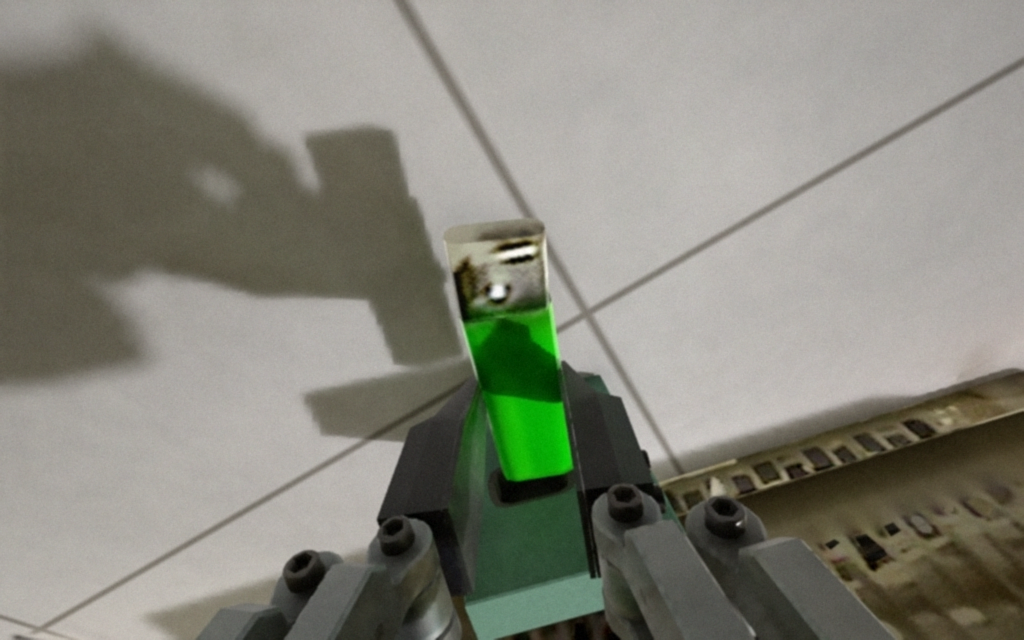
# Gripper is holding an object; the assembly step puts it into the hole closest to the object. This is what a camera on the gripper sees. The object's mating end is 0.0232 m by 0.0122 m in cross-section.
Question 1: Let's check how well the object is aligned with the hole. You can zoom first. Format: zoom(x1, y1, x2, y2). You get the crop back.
zoom(460, 190, 870, 600)
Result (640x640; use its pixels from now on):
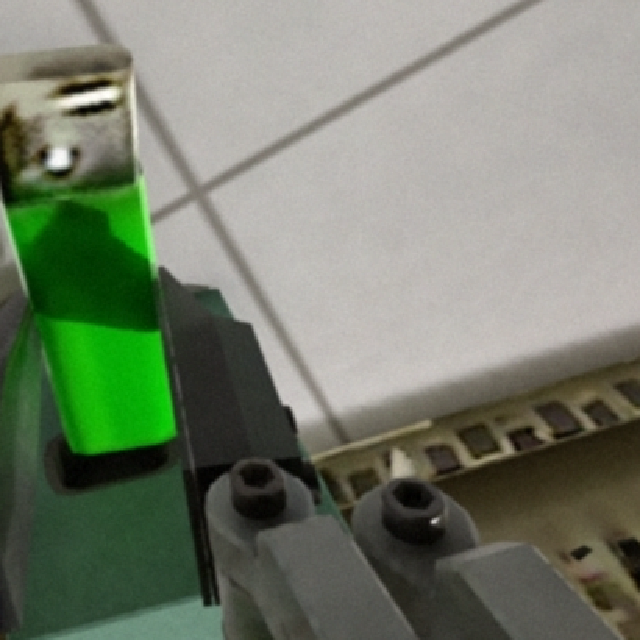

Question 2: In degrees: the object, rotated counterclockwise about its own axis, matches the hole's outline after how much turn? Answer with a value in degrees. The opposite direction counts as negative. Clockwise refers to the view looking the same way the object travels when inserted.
+7

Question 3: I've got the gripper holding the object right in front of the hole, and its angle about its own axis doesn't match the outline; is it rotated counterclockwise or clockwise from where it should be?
It's rotated 7° clockwise from where it should be.

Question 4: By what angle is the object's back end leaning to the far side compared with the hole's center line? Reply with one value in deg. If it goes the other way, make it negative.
0

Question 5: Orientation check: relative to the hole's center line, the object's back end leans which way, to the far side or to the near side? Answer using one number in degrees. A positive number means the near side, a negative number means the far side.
0

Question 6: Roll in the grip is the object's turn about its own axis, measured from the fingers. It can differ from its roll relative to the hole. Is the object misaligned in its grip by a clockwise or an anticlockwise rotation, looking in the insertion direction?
Anticlockwise

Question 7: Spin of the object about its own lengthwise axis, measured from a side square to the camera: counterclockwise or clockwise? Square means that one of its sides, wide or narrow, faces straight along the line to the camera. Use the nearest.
Clockwise

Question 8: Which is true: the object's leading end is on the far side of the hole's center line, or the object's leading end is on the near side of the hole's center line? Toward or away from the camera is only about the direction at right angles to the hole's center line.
Near side

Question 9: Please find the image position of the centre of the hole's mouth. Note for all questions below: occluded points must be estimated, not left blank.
[110, 452]

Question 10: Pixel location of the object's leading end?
[121, 424]

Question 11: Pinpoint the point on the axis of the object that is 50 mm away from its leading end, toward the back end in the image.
[83, 229]

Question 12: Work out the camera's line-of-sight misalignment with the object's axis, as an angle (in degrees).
40°

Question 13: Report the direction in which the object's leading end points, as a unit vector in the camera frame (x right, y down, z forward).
[0.16, 0.82, 0.54]

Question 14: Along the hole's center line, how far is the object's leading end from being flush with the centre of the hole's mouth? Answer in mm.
12.1 mm

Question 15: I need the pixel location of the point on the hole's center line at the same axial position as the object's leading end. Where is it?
[103, 415]

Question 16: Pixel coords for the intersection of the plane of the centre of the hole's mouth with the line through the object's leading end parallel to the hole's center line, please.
[128, 461]
